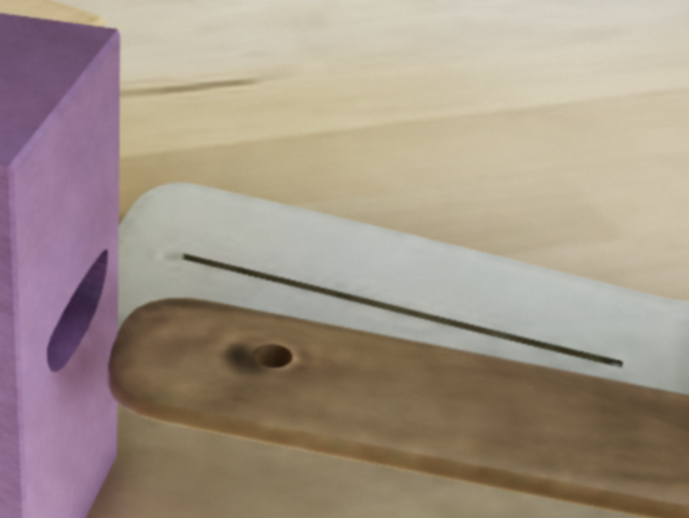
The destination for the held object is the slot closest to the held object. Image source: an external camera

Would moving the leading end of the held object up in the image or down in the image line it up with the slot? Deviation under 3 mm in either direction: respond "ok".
Up

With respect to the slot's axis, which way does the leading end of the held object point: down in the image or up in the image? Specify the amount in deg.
0 degrees
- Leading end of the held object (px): [118, 352]
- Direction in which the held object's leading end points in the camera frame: [-0.95, -0.17, 0.27]
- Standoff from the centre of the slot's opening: 8 mm
